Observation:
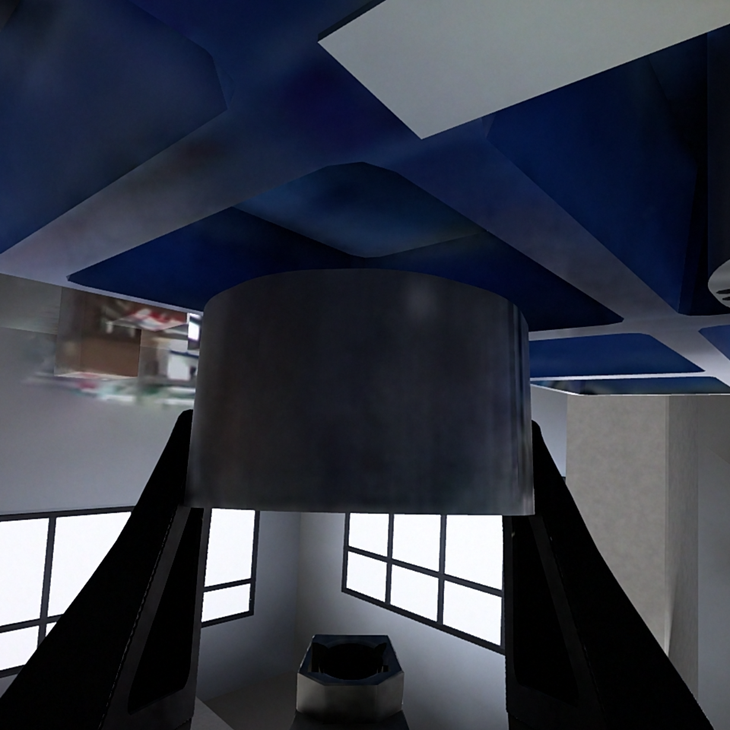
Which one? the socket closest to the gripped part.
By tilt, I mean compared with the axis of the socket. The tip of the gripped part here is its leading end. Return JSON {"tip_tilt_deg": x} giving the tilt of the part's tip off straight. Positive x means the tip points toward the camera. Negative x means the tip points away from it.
{"tip_tilt_deg": -8}
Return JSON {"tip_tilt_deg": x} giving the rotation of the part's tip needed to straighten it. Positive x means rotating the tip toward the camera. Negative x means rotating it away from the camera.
{"tip_tilt_deg": 8}
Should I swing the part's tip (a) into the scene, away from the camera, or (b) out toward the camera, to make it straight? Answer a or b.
b
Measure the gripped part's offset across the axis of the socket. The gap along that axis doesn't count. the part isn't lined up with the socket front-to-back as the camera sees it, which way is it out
forward, toward the camera
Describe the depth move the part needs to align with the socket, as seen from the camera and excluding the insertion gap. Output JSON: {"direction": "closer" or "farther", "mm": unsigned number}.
{"direction": "farther", "mm": 8}
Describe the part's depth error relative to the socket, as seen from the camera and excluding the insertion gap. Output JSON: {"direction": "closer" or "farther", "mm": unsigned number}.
{"direction": "closer", "mm": 8}
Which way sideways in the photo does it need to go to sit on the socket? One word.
left
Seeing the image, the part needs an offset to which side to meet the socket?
The left
